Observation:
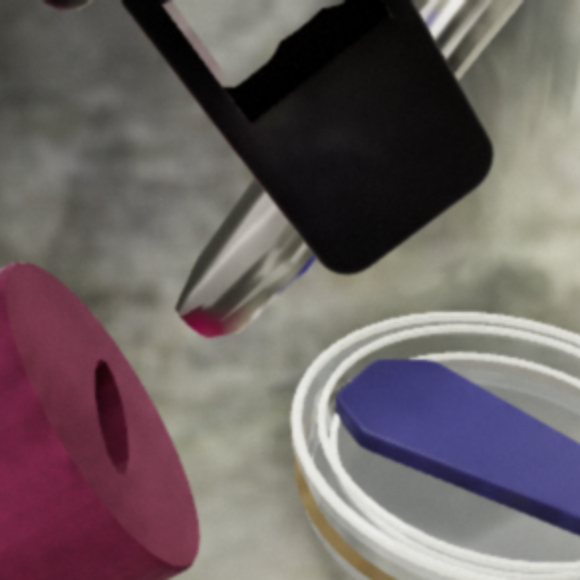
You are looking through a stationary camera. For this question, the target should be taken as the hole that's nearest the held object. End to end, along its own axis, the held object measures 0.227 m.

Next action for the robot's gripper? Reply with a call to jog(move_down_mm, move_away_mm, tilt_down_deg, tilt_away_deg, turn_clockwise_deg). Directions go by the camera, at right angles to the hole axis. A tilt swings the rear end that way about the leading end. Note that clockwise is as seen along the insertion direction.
jog(5.2, 4.5, 19, 10, 0)
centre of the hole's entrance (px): (111, 413)
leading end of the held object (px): (194, 321)
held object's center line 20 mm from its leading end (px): (298, 199)
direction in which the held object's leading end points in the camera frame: [-0.66, 0.69, 0.29]
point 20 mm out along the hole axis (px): (244, 340)
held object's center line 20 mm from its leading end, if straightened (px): (335, 243)
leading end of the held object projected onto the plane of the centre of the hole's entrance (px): (81, 383)
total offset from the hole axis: 7 mm
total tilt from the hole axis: 21°
